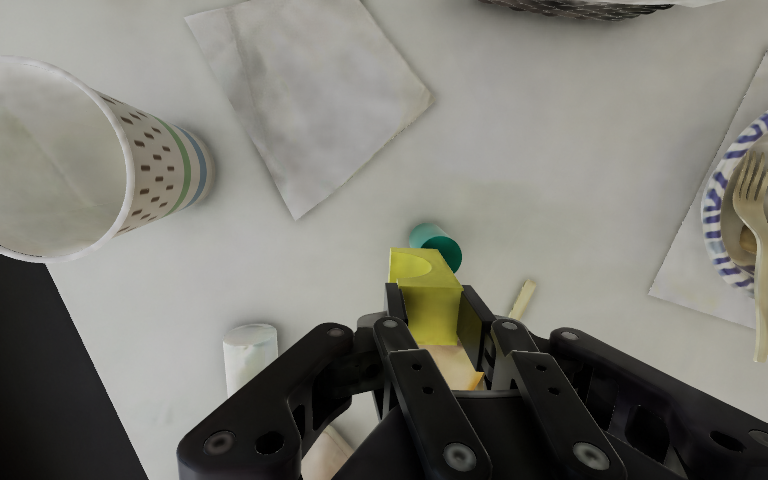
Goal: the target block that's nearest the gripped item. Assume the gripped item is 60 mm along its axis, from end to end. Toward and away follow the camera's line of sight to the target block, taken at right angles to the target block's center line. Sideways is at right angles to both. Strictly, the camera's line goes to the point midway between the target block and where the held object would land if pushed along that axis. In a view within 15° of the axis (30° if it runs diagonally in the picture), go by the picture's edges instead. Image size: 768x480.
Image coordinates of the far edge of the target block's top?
(450, 277)

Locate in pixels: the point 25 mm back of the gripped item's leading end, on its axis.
(417, 286)

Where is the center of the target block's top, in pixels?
(440, 258)

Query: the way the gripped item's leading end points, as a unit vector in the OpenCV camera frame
[-0.05, -0.27, 0.96]

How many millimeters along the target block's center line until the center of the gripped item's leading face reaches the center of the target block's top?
3.6 mm

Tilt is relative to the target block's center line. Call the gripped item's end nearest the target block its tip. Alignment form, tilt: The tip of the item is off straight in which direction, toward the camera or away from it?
The tip is off straight by 4° toward the camera.

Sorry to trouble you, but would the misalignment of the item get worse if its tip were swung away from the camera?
No

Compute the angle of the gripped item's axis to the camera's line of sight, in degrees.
22

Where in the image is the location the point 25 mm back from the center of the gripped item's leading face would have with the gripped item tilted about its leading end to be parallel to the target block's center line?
(417, 282)

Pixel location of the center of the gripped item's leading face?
(412, 270)
